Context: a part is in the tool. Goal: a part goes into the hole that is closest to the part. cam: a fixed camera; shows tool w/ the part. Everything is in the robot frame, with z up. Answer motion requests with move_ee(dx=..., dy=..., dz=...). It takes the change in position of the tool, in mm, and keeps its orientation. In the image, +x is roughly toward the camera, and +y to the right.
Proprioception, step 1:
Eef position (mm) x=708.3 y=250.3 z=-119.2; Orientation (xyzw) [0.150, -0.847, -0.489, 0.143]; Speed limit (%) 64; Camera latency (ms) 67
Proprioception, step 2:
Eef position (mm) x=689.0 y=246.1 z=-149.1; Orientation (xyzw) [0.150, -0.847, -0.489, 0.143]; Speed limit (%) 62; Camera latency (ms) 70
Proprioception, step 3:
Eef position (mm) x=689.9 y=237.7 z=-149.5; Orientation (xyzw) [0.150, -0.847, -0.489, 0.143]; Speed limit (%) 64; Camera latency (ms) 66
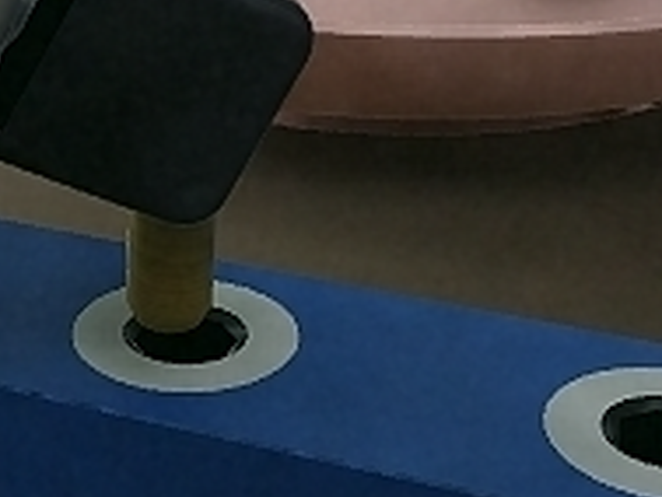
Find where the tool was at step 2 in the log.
x=689.0 y=246.1 z=-149.1

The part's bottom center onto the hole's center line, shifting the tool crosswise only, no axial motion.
move_ee(dx=-1.0, dy=1.5, dz=0.0)
